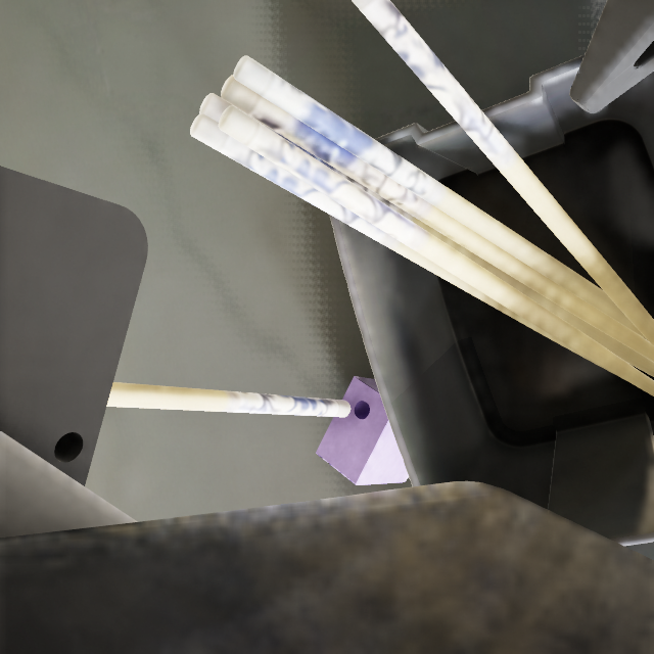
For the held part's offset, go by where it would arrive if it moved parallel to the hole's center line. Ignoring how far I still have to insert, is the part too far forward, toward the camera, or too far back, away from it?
It's too far back.
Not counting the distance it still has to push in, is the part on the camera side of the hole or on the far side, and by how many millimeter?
On the far side, 7.4 mm.
